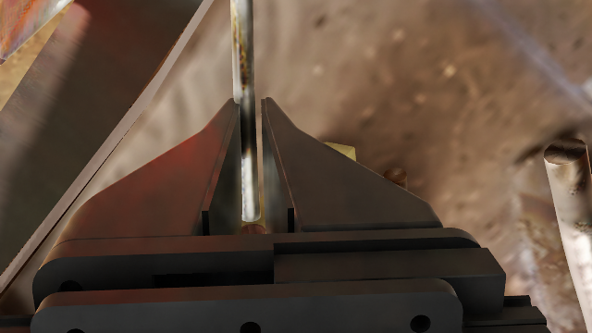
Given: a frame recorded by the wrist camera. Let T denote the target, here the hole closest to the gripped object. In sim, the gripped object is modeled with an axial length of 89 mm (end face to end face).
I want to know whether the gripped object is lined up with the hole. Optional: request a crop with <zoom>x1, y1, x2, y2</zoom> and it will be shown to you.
<zoom>130, 120, 300, 290</zoom>
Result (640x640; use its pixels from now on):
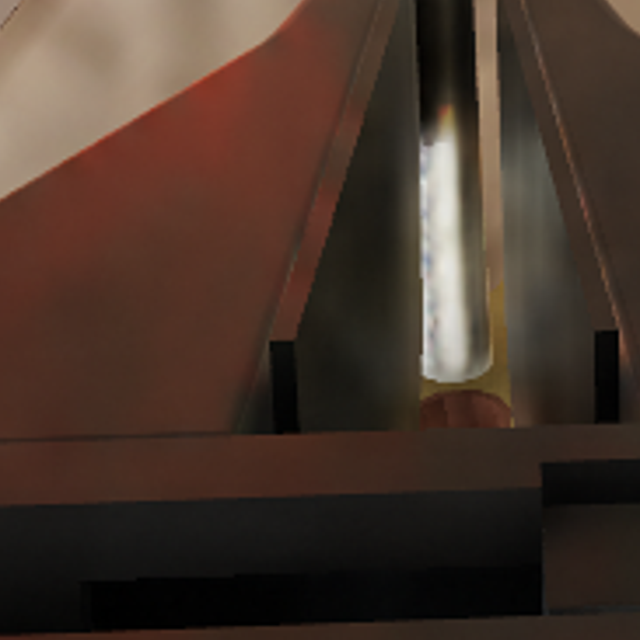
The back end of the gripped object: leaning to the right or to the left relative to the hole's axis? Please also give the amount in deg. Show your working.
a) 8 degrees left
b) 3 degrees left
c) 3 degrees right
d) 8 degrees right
Leading end at [452, 360]
20 mm back along its center line: [442, 108]
If it were straight, that would be at [400, 120]
The difference has a component of 43.3 px to the right
At about 15.18 px/mm, that's 43.3 / 15.18 = 2.9 mm
Its back end leans asin(2.9 / 20) = 8° that way, so its leading end points to the left
Answer: d
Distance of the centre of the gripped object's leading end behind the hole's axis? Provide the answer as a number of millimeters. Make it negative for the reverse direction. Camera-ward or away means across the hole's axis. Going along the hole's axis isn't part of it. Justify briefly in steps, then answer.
Leading end at [452, 360], hole at [456, 421]
Gap along the axis ≈ 1.4 mm
Pushed straight in, it lands at [455, 376]
Its miss has a component of 43.7 px away from the viewer
Scale that way ≈ 8.55 px/mm
Offset = 43.7 / 8.55 = 5.1 mm
Answer: 5.1
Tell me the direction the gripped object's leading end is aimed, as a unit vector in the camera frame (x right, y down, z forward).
[0.00, 0.87, 0.49]
